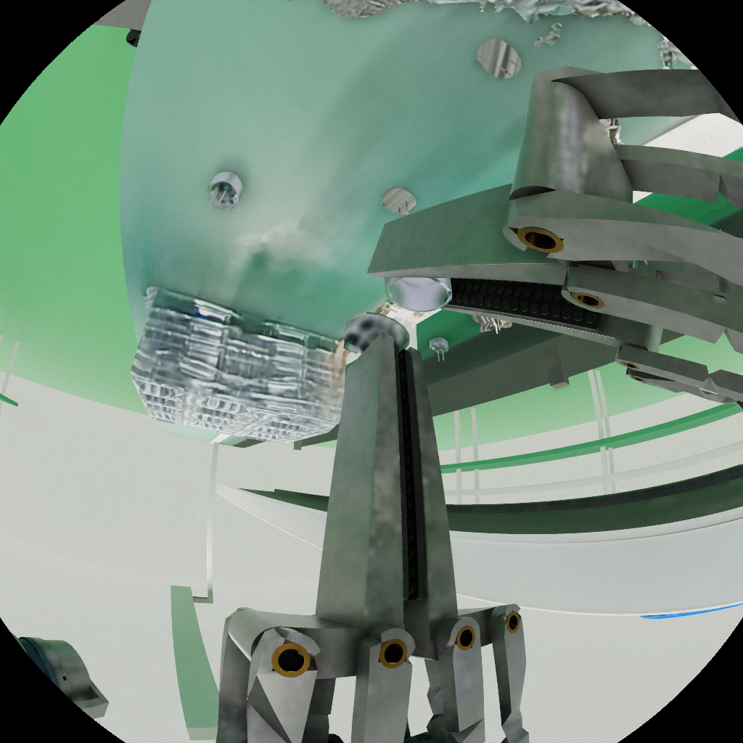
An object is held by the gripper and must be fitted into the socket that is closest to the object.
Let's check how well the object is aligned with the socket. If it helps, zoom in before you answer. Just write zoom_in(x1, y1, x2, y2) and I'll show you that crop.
zoom_in(250, 190, 510, 450)
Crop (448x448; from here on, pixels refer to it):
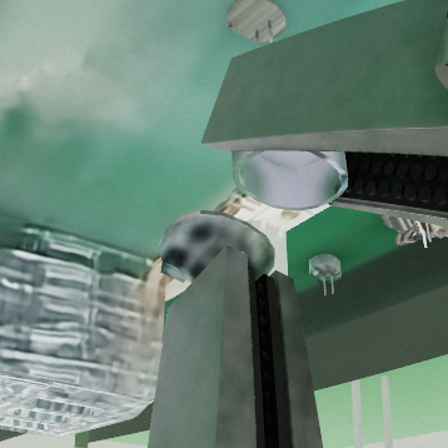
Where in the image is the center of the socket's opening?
(291, 179)
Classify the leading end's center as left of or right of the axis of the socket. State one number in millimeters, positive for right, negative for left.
-16.2
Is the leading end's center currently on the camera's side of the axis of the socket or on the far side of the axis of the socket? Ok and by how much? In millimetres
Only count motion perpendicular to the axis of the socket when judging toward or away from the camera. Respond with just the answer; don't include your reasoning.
Camera's side, 1.7 mm
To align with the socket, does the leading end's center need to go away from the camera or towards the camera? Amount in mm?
Away, 1.7 mm
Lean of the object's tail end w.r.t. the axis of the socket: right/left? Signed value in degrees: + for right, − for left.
1
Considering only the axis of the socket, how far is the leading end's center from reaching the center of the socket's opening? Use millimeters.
19.1 mm
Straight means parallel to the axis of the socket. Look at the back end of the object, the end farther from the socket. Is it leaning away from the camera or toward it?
Toward it
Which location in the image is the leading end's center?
(217, 252)
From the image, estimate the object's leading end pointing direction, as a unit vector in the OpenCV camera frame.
[0.02, -0.78, 0.63]
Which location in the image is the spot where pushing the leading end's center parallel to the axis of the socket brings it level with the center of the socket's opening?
(219, 176)
